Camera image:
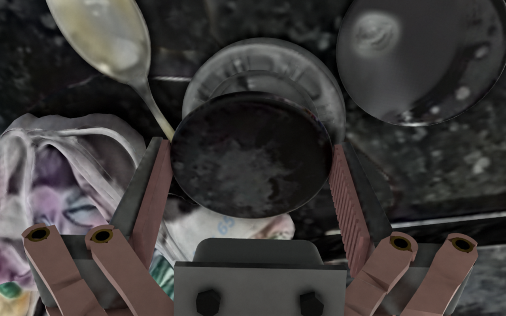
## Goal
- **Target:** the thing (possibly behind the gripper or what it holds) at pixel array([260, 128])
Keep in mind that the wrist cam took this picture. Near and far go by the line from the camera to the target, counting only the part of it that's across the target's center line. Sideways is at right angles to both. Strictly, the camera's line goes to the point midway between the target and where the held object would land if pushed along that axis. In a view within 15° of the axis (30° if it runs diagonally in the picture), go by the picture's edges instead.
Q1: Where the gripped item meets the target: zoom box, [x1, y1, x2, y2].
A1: [100, 10, 390, 300]
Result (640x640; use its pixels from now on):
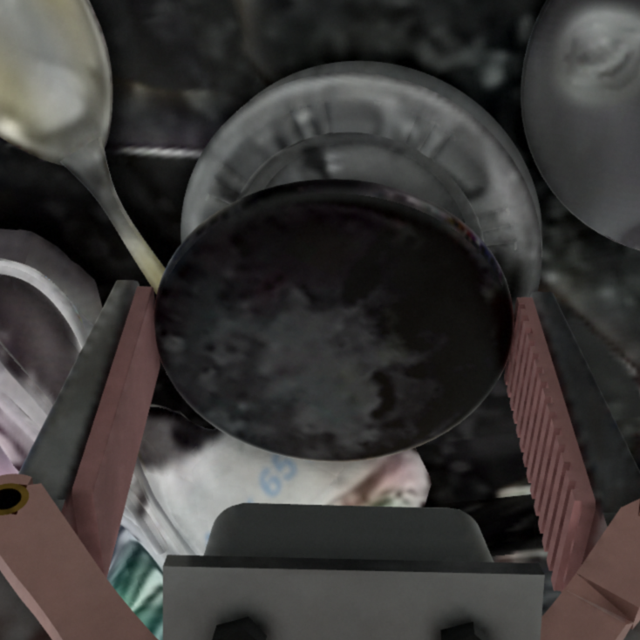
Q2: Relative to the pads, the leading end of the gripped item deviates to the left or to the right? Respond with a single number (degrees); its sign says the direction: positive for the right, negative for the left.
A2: 0.1
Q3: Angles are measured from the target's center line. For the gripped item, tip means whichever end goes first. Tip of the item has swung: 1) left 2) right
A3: 1
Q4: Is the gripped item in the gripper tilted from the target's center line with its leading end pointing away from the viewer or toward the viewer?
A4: toward
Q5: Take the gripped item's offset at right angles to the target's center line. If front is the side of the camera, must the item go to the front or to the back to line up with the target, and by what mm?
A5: To the front, 6.9 mm.
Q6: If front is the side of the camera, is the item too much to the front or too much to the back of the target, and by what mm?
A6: Too much to the back, 6.9 mm.
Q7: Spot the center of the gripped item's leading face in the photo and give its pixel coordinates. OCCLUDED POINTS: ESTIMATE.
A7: [333, 329]
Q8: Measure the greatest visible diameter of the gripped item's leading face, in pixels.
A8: 356 px
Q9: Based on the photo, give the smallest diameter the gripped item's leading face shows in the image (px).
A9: 271 px
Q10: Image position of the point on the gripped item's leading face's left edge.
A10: [159, 283]
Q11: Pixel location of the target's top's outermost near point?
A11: [421, 109]
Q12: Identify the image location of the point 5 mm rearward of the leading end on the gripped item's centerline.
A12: [333, 346]
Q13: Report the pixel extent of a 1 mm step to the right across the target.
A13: 4.8
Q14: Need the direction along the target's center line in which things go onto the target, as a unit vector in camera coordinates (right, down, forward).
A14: [0.19, -0.44, 0.88]
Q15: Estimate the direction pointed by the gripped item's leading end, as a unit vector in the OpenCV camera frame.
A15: [0.01, -0.65, 0.76]
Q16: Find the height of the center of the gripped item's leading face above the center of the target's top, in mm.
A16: 18.1 mm
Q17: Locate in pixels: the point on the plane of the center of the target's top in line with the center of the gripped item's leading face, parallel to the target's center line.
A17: [350, 291]
